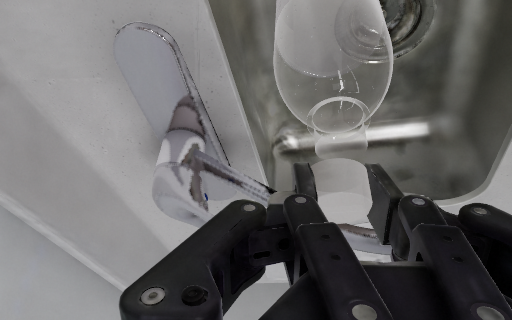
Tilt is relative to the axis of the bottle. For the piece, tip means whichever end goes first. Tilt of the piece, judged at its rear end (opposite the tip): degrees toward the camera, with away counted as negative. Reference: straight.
-4°
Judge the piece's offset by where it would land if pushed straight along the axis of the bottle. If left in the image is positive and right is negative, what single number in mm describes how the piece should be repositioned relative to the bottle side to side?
-4 mm
